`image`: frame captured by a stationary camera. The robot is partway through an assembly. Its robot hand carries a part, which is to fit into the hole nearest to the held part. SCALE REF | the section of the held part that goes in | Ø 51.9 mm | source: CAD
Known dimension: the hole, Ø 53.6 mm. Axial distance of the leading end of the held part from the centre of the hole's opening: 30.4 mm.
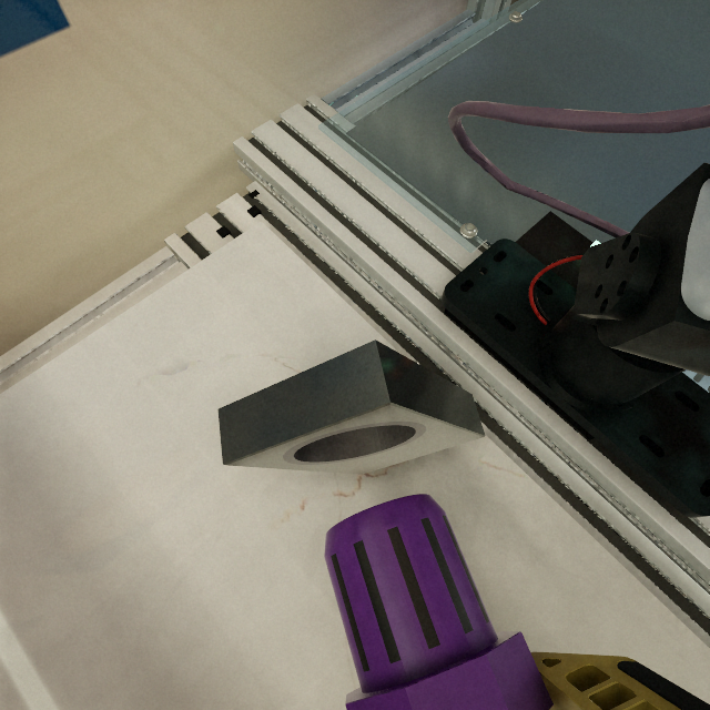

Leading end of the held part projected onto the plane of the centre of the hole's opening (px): (364, 444)
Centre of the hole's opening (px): (355, 445)
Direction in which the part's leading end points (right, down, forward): [-0.32, -0.82, 0.48]
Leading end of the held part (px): (378, 516)
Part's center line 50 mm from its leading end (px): (426, 651)
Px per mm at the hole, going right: 2.3
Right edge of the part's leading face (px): (431, 496)
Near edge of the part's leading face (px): (376, 504)

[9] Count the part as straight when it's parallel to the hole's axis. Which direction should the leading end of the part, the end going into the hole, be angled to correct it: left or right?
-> right

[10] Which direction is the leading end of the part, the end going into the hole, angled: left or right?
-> left

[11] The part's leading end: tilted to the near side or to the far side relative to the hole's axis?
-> Far side

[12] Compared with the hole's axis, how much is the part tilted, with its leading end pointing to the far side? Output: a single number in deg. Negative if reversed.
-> 6
